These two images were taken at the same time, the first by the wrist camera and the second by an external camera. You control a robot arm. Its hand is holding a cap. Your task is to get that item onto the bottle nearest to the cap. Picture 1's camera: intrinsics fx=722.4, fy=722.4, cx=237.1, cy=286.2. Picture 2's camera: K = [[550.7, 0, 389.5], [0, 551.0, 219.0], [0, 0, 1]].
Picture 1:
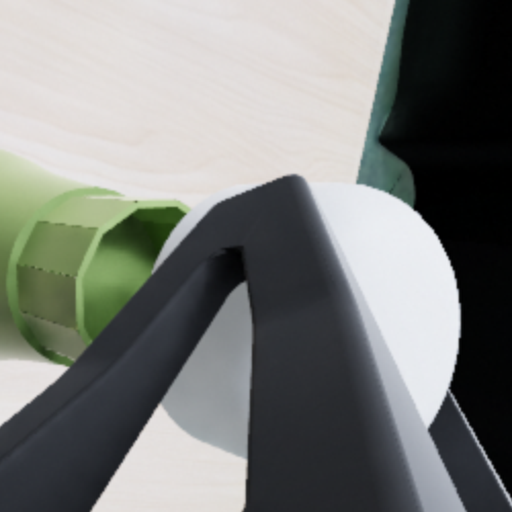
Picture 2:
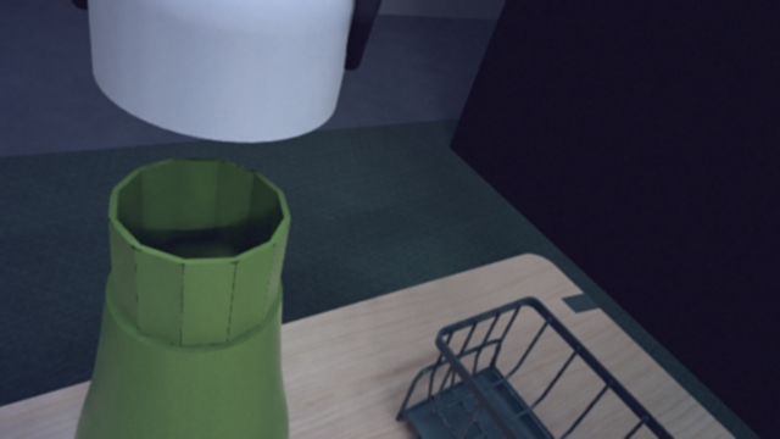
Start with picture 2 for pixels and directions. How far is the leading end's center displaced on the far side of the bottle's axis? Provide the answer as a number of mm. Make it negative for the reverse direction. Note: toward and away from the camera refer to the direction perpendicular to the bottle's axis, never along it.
+1.3

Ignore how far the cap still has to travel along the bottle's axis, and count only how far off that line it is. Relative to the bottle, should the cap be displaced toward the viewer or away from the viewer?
Toward the viewer

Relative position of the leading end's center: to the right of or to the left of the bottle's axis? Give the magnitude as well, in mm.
2.2 mm right

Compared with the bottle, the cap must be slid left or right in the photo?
Left

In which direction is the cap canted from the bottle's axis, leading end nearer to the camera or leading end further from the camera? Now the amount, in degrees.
1 deg further

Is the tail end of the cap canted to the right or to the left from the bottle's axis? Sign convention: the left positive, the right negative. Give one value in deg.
0
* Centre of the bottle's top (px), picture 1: (159, 292)
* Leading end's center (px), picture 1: (250, 316)
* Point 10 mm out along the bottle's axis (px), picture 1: (190, 299)
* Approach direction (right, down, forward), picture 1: [-0.66, -0.12, 0.74]
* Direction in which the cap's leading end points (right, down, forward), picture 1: [-0.67, -0.11, 0.73]
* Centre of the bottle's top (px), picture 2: (203, 205)
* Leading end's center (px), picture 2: (223, 78)
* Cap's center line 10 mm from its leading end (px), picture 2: (226, 27)
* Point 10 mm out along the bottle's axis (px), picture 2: (205, 167)
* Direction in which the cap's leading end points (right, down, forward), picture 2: [-0.25, 0.76, 0.61]
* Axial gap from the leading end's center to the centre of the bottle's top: 29.6 mm
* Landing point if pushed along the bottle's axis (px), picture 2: (214, 202)
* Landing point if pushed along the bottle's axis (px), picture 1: (148, 292)
